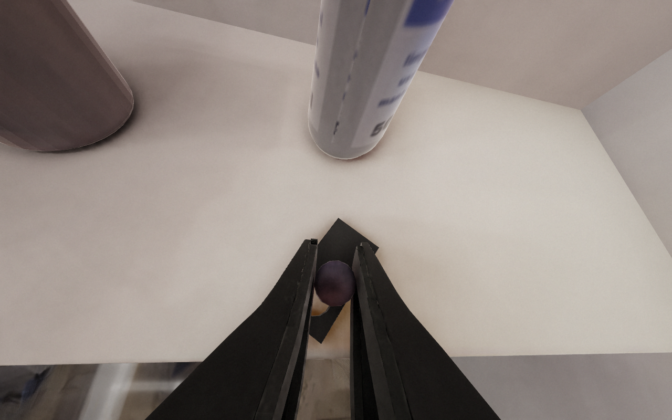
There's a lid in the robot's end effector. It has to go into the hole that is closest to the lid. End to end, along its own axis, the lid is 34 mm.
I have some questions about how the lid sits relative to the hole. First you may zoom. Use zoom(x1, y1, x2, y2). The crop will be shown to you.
zoom(280, 230, 380, 330)
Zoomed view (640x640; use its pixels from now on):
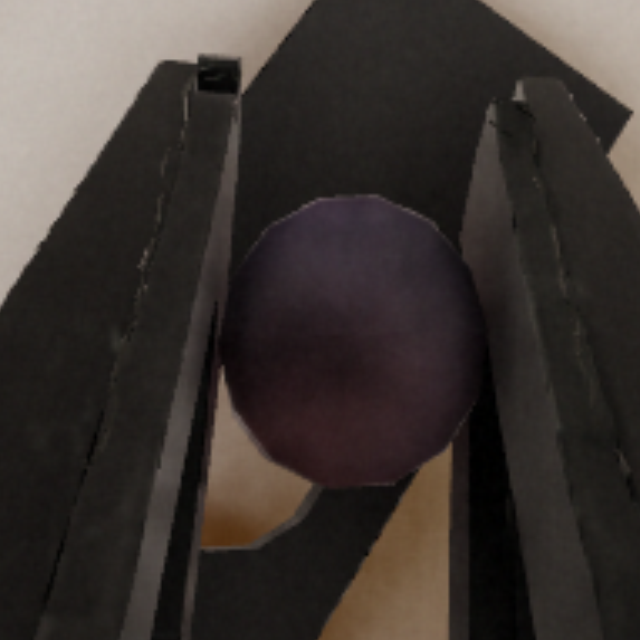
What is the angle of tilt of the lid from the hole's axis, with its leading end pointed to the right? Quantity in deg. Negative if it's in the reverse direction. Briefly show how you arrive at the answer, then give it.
Leading end at (329, 360)
30 mm back along its center line: (351, 338)
If it were straight, that would be at (426, 316)
The difference has a component of 74.1 px to the left
At about 17.8 px/mm, that's 74.1 / 17.8 = 4.2 mm
Its back end leans asin(4.2 / 30) = 8° that way, so its leading end points to the right
Final answer: 8
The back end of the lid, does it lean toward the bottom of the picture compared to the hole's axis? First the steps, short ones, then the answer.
Leading end at (329, 360)
30 mm back along its center line: (351, 338)
If it were straight, that would be at (426, 316)
The difference has a component of 22.9 px toward the bottom of the picture
At about 19.13 px/mm, that's 22.9 / 19.13 = 1.2 mm
Its back end leans asin(1.2 / 30) = 2° that way, so its leading end points toward the top of the picture
Final answer: yes
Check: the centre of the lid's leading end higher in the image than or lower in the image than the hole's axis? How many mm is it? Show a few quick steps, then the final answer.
Leading end at (329, 360), hole at (230, 421)
Gap along the axis ≈ 7.4 mm
Pushed straight in, it lands at (313, 367)
Its miss has a component of 54.8 px toward the top of the picture
Scale that way ≈ 13.58 px/mm
Offset = 54.8 / 13.58 = 4.0 mm
Final answer: higher, 4.0 mm
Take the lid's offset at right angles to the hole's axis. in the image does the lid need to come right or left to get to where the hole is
left
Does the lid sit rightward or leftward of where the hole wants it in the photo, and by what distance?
Rightward, 6.5 mm
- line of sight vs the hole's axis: 7°
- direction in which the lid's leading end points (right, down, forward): [-0.06, 0.37, 0.93]
